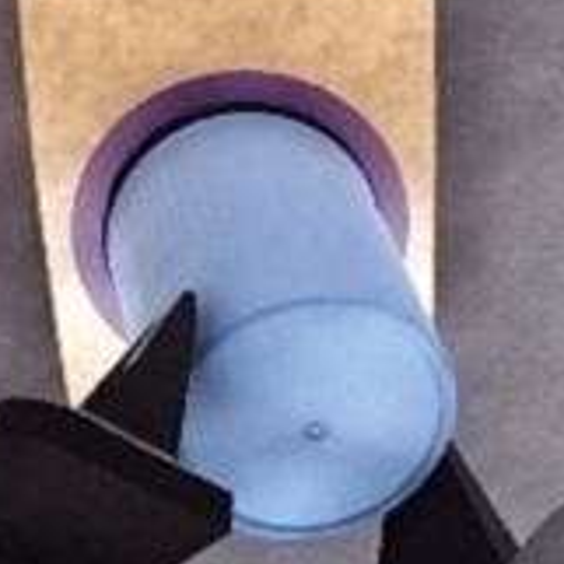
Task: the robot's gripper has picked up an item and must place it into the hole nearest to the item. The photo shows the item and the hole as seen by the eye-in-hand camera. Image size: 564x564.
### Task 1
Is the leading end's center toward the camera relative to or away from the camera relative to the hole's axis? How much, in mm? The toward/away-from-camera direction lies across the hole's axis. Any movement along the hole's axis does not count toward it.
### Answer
1 mm away

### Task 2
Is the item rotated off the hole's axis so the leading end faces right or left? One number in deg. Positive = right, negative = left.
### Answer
-3

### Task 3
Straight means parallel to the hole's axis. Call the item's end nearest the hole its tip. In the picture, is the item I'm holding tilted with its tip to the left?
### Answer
Yes

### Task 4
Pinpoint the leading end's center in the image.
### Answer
(245, 245)

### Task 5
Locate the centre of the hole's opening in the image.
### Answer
(242, 238)

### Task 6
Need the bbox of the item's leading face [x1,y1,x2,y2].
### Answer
[108, 113, 377, 365]

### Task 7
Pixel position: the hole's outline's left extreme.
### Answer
(104, 261)

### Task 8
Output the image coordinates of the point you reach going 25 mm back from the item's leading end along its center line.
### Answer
(256, 275)

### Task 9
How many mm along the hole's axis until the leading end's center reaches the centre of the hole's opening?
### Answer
Unclear from this far: probably 0 to 11 mm. A closer look would help.

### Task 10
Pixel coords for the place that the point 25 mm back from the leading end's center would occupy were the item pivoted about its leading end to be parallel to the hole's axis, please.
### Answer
(252, 280)

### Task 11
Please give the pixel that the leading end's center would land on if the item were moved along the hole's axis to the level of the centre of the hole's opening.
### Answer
(244, 240)

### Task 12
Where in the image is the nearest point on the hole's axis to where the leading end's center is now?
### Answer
(243, 243)
